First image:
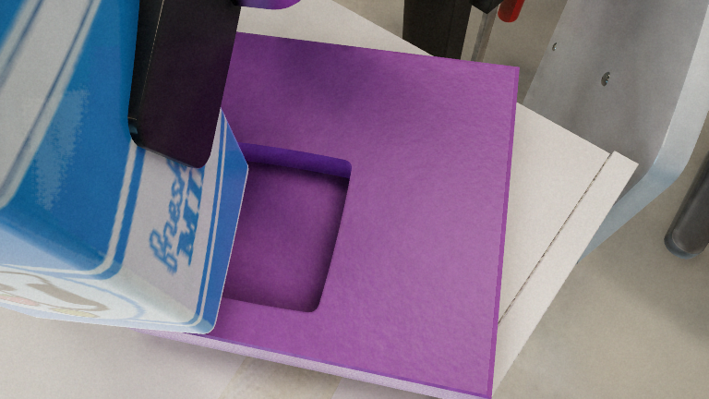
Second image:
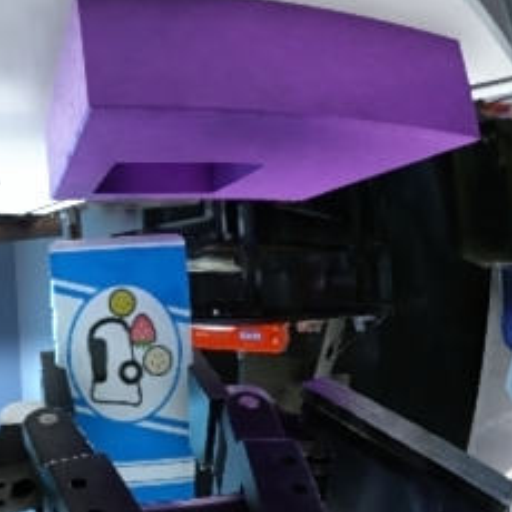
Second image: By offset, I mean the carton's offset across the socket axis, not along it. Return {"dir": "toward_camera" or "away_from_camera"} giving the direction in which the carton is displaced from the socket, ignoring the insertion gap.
{"dir": "away_from_camera"}
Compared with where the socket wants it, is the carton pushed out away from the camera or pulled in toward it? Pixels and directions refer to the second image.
Pushed out
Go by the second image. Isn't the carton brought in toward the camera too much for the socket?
No
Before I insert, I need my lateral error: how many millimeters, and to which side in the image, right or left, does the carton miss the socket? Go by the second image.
19.7 mm, left
